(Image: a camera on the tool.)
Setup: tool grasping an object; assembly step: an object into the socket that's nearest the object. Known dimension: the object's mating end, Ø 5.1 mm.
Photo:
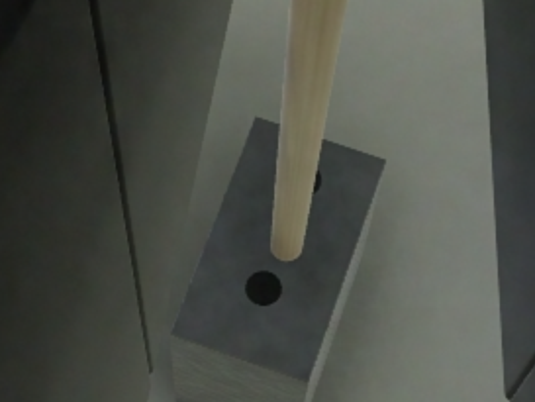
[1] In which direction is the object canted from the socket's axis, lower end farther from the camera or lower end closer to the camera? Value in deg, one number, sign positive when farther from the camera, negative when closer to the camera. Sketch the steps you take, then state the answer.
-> If it were straight, the object would be seen about 20° from end-on
It's seen about 15° from end-on
Its top leans 20 - 15 = 5° closer to the camera, so its lower end points farther from the camera
=> 5

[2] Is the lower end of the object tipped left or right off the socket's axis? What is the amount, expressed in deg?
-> 0°

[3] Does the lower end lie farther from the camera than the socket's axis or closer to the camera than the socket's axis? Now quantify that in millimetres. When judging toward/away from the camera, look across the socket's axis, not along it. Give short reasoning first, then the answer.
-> Lower end at x=286, y=246, socket at x=263, y=288
Gap along the axis ≈ 9.1 mm
Pushed straight in, it lands at x=284, y=266
Its miss has a component of 23.9 px farther from the camera
Scale that way ≈ 5.88 px/mm
Offset = 23.9 / 5.88 = 4.1 mm
=> Farther, 4.1 mm
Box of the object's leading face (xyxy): [270, 231, 302, 262]
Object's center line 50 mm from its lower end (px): x=299, y=147
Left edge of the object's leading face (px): x=270, y=245
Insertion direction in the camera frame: [-0.03, 0.39, 0.92]
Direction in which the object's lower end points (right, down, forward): [-0.03, 0.30, 0.95]
